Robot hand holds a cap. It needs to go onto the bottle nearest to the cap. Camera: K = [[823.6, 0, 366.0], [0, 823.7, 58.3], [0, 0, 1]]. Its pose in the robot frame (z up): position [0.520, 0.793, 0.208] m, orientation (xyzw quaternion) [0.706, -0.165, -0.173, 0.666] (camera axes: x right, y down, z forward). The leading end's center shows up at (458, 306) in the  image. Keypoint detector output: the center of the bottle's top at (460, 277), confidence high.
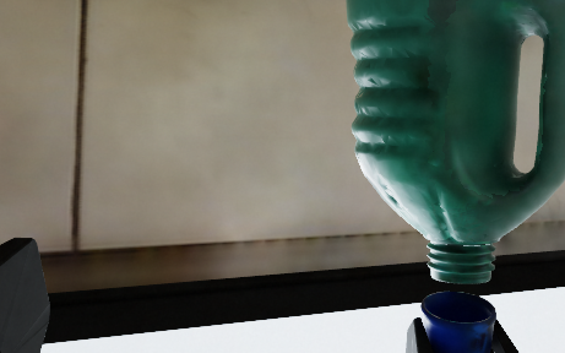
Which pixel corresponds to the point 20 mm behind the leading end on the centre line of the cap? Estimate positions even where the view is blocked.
(455, 347)
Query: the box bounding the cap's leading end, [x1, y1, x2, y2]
[420, 290, 496, 324]
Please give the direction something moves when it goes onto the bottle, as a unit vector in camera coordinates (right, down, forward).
[0.03, -1.00, 0.05]
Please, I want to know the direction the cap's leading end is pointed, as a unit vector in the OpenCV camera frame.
[0.06, -0.99, -0.14]
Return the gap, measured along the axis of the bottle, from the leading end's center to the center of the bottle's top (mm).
13.8 mm
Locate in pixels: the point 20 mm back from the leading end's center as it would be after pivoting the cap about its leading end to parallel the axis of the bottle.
(457, 351)
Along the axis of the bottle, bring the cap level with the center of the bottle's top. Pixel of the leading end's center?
(459, 276)
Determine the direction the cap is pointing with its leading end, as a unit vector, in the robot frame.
[0.12, 0.16, -0.98]
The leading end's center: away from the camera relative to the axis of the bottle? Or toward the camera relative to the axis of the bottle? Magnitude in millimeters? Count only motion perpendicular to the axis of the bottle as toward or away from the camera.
Unclear from this view: probably between 0.0 mm and 12.0 mm away. A closer look or another angle would help.
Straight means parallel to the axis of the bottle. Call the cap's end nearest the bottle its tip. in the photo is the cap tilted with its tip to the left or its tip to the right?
right
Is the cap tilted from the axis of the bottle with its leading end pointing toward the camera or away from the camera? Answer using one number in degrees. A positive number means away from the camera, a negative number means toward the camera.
-11
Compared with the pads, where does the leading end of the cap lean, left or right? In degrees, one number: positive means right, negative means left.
0
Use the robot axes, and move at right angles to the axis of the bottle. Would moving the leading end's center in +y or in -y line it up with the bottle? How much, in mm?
+y, 1.9 mm
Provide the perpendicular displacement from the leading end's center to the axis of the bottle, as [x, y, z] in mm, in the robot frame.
[1.5, 1.9, 0.0]
